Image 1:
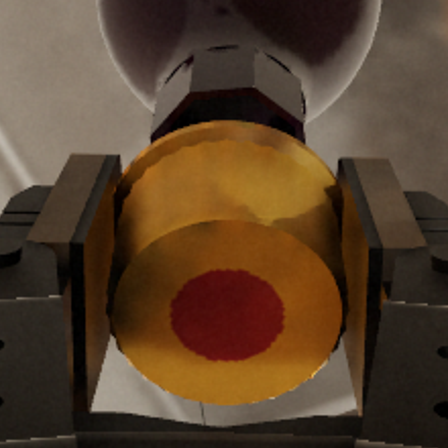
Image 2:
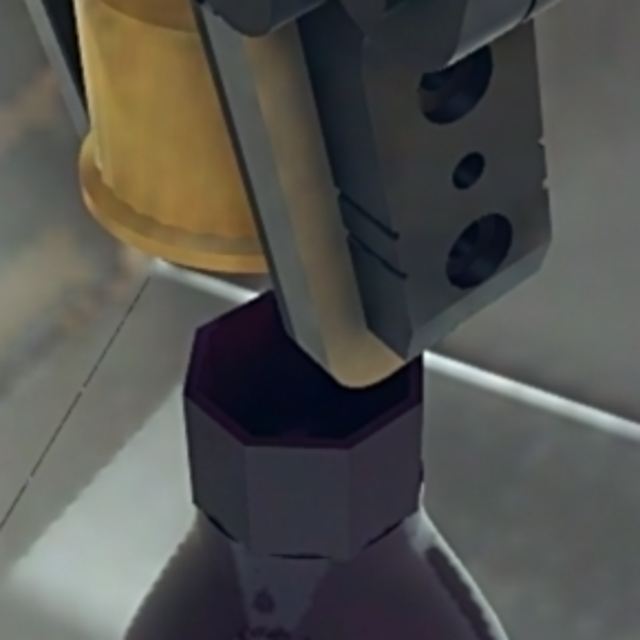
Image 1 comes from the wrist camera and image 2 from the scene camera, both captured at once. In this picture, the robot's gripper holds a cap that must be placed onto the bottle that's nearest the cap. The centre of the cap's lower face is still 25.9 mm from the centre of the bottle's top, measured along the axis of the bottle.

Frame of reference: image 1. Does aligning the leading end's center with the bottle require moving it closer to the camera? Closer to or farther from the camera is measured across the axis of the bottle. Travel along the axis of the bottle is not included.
No
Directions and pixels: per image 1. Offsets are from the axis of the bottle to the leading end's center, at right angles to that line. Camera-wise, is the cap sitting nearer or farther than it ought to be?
nearer
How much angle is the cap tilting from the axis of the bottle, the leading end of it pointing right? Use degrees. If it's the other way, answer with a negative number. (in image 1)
-1
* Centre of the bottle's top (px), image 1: (230, 157)
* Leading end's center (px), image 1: (227, 226)
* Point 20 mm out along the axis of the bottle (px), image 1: (226, 225)
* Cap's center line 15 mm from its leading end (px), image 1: (227, 291)
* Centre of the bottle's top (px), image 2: (305, 363)
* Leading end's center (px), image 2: (265, 165)
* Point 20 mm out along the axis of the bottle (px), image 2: (302, 206)
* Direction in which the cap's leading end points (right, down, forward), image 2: [-0.01, 0.82, 0.57]
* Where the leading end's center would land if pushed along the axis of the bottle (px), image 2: (273, 375)
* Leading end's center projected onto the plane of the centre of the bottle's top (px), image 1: (232, 137)
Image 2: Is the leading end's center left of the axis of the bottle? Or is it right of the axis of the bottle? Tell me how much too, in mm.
Left, 3.3 mm
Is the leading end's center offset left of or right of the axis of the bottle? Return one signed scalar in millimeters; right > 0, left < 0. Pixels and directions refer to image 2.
-3.3
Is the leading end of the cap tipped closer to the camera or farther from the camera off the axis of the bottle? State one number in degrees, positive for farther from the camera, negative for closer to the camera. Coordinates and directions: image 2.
-2
